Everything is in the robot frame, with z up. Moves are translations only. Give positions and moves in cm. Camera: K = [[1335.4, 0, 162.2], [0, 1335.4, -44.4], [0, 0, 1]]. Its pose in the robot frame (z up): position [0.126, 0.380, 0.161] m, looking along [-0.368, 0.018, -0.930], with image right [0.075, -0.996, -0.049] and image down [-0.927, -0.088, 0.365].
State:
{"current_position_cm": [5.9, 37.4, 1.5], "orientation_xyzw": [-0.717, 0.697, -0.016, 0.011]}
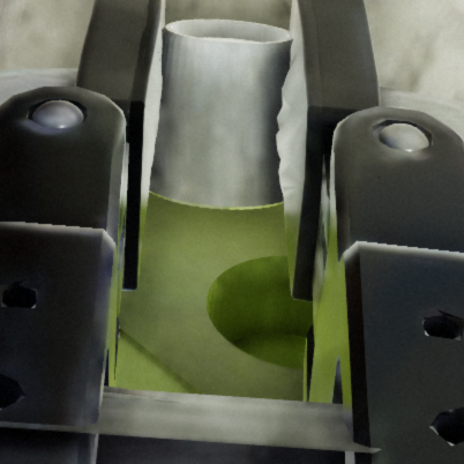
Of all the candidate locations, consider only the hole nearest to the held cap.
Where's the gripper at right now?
[5.9, 37.4, 1.5]
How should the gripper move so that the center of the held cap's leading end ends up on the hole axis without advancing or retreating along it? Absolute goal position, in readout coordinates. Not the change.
[5.9, 36.4, 2.6]
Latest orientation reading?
[-0.717, 0.697, -0.016, 0.011]
